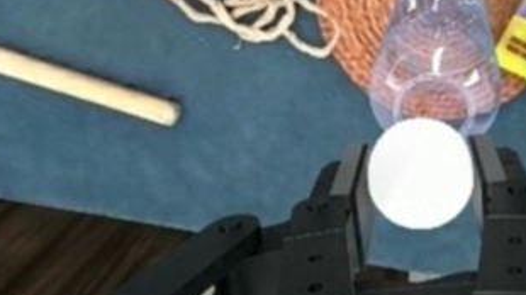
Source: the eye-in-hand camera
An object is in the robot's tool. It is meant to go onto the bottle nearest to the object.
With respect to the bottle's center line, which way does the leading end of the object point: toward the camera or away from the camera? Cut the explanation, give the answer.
away

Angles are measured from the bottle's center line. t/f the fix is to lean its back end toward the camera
false

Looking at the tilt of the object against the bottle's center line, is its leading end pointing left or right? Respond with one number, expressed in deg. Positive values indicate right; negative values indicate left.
-1

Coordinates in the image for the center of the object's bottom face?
(420, 168)

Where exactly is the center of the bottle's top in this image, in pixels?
(433, 111)

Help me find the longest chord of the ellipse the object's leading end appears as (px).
103

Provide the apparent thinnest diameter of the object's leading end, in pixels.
100

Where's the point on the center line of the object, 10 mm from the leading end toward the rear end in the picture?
(420, 177)

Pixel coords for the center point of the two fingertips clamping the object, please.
(421, 176)

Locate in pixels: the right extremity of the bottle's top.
(475, 115)

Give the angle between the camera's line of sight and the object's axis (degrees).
15

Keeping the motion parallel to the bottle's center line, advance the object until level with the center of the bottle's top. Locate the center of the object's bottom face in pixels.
(426, 113)

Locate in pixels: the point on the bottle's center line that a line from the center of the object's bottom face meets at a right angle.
(429, 166)
